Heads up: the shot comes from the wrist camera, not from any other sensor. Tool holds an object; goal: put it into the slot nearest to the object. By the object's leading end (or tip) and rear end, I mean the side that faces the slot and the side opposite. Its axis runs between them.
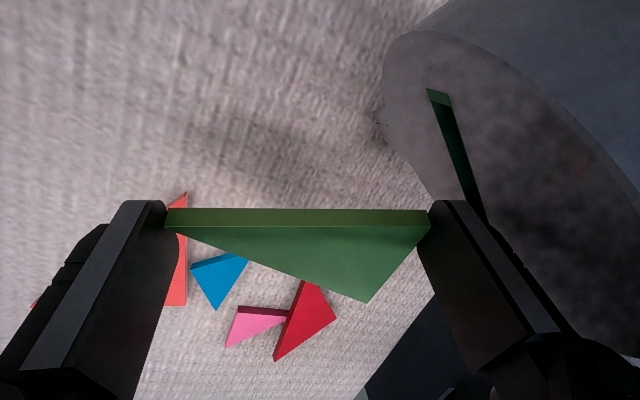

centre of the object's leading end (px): (429, 217)
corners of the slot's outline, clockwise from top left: (430, 100), (451, 106), (500, 260), (482, 244)
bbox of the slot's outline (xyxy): [430, 100, 500, 260]
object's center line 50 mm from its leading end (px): (299, 269)
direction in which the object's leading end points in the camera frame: [0.79, -0.42, -0.45]
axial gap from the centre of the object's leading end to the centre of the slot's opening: 13 mm
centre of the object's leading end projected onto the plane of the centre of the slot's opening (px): (470, 192)
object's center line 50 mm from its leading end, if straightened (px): (288, 304)
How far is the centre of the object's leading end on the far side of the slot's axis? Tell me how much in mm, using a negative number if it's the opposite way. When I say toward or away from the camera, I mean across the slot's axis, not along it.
0
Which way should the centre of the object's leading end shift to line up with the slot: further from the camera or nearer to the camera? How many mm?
0 mm
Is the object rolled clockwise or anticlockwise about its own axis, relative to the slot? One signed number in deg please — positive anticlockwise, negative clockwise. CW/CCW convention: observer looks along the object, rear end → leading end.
-15
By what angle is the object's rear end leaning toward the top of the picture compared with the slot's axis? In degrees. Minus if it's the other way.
10
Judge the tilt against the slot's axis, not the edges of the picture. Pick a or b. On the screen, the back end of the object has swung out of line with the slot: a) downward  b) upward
b
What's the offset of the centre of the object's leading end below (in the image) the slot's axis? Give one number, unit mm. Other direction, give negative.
0
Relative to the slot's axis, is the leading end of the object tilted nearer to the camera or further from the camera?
nearer
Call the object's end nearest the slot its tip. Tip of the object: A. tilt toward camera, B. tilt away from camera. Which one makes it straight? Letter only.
B
